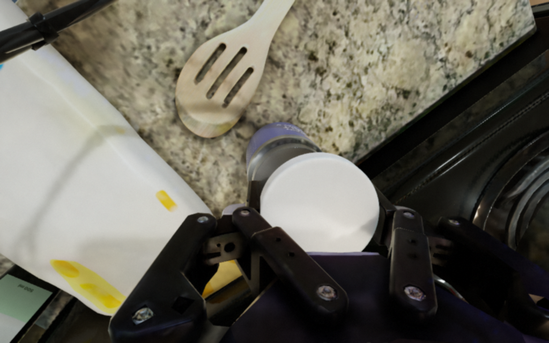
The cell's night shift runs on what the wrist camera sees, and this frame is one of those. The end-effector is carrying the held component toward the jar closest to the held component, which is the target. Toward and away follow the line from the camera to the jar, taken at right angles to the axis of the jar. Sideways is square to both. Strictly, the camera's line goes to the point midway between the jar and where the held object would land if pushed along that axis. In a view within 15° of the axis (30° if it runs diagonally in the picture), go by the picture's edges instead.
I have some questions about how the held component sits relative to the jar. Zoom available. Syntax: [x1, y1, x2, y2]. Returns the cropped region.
[210, 100, 420, 310]
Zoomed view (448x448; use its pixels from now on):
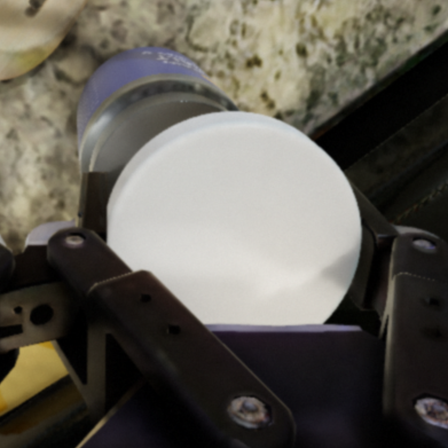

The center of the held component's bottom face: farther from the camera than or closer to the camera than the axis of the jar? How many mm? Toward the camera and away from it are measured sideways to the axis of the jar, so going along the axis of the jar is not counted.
0.1 mm closer

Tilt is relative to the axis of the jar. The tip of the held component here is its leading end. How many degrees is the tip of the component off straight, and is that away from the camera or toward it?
7°, away from the camera

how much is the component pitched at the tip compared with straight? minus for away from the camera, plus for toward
-7°

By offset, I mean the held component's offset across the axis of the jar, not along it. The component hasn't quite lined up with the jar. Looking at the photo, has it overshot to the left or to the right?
It has overshot to the right.

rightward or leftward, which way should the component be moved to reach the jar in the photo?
leftward

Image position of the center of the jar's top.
(178, 187)

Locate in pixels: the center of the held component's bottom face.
(226, 232)

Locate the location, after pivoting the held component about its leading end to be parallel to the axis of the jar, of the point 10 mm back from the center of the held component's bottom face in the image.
(237, 252)
